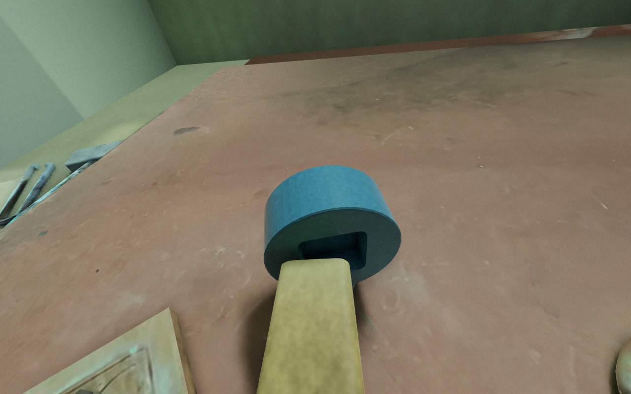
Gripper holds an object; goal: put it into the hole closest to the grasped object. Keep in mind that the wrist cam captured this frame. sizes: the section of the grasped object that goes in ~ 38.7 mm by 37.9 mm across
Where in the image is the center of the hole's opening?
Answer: (334, 256)
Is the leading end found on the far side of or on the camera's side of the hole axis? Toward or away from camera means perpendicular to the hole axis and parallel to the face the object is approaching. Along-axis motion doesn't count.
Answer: Far side
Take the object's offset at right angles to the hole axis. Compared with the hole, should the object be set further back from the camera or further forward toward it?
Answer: Further forward
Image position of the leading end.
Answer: (318, 276)
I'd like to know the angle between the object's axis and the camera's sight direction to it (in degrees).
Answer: 58°
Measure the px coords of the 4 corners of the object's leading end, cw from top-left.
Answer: (281, 259), (347, 255), (350, 291), (293, 293)
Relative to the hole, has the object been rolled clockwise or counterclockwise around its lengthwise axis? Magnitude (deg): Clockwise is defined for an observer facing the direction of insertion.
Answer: Counterclockwise, 1°
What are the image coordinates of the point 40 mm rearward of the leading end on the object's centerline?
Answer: (316, 355)
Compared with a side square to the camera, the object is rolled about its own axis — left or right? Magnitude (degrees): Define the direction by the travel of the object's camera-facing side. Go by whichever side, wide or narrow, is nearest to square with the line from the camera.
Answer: Left, 8°
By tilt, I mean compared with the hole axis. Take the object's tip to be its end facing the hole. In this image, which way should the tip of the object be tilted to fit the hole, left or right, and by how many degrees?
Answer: Left, 9 degrees
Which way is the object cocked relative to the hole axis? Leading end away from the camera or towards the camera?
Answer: Away
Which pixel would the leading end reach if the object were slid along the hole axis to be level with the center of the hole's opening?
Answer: (316, 264)
